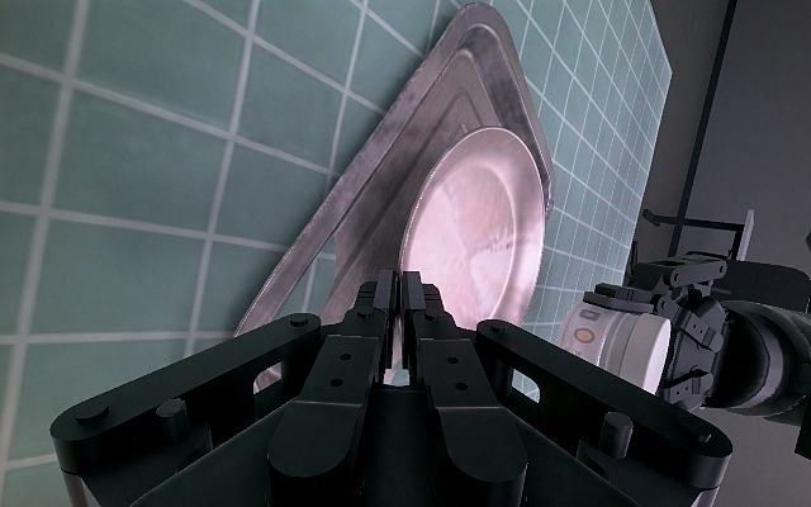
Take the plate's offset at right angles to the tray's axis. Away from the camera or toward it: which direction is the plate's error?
Toward the camera.
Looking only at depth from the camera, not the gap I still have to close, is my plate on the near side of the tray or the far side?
It's on the near side.
